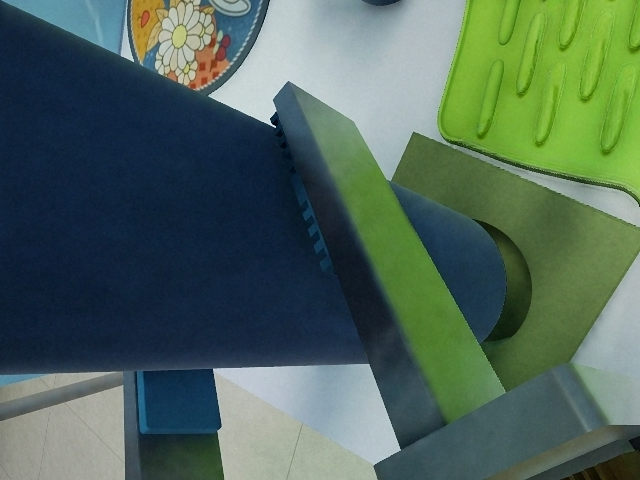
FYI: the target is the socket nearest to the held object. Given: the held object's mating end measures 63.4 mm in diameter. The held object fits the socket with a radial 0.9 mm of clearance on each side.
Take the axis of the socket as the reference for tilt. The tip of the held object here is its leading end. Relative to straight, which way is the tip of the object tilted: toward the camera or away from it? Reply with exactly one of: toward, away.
toward

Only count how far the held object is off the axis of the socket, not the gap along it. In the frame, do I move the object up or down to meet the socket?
down

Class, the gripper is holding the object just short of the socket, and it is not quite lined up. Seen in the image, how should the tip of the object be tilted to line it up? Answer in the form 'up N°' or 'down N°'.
up 13°

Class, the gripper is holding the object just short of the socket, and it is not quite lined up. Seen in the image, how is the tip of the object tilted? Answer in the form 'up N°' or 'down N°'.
down 13°

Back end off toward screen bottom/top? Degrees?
Toward screen top, 13°

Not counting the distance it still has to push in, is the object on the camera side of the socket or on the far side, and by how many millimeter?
On the camera side, 1.4 mm.
